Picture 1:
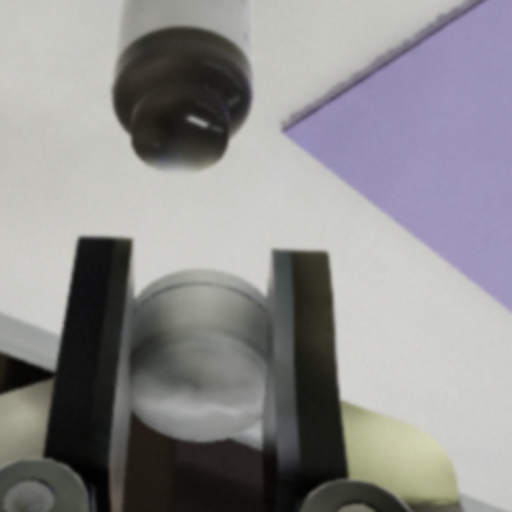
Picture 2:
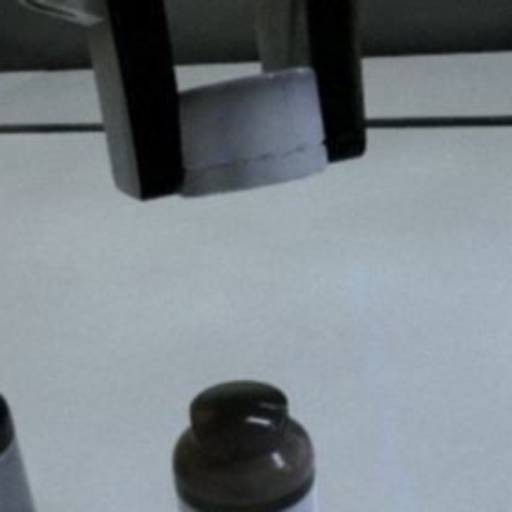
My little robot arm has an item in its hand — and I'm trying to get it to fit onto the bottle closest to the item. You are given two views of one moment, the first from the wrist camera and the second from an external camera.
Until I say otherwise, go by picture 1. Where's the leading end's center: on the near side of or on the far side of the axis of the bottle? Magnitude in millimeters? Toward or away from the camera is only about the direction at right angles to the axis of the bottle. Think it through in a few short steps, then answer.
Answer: Picture 1: leading end at [201, 325], bottle at [179, 141]
Picture 2: leading end at [251, 183], bottle at [238, 405]
Let g be the gap along the axis, d the offset away from picture 1's camera, and s the offset to the right in picture 1
s ≈ 4.6 mm
In picture 1 it looks 26.2 mm out along the axis: 0.72 g + 0.69 d - 0.01 s = 26.2
In picture 2 it looks 30.9 mm out along the axis: 0.84 g - 0.52 d + 0.13 s = 30.9
Solving: g = 36.2 mm, d = 0.2 mm
Final answer: far side, 0.2 mm
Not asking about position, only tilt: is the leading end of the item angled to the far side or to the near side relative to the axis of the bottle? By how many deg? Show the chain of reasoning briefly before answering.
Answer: If it were straight, the item would be seen about 56° from end-on
It's seen about 41° from end-on
Its back end leans 56 - 41 = 15° to the near side, so its leading end points to the far side
Final answer: far side, 15°
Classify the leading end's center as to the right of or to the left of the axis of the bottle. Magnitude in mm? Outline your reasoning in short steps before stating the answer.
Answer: Leading end at [201, 325], bottle at [179, 141]
Gap along the axis ≈ 36.1 mm
Pushed straight on, it lands at [207, 143]
Its miss has a component of 27.9 px right
Scale that way ≈ 6.09 px/mm
Offset = 27.9 / 6.09 = 4.6 mm
Final answer: right, 4.6 mm
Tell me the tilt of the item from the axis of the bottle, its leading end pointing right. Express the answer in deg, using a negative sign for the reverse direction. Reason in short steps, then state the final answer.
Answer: Leading end at [201, 325]
10 mm back along its center line: [199, 373]
If it were straight, that would be at [199, 385]
The difference has a component of 0.9 px left
At about 7.26 px/mm, that's 0.9 / 7.26 = 0.1 mm
Its back end leans asin(0.1 / 10) = 1° that way, so its leading end points right
Final answer: 1
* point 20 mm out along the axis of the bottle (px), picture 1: [174, 236]
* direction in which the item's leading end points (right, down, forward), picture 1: [0.11, -0.64, 0.76]
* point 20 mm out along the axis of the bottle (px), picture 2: [228, 293]
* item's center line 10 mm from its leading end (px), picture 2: [240, 108]
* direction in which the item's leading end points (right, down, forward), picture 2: [0.18, 0.93, 0.32]
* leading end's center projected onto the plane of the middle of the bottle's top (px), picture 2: [265, 400]
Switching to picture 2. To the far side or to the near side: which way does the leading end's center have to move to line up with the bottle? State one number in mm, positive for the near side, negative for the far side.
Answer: 0.9
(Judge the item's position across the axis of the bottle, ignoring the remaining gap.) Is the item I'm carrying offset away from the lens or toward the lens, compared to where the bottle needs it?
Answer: It's offset away from the lens.
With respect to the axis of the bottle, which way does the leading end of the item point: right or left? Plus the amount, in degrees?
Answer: right, 5°
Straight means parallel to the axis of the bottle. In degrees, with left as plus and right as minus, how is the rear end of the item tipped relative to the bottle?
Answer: +5°
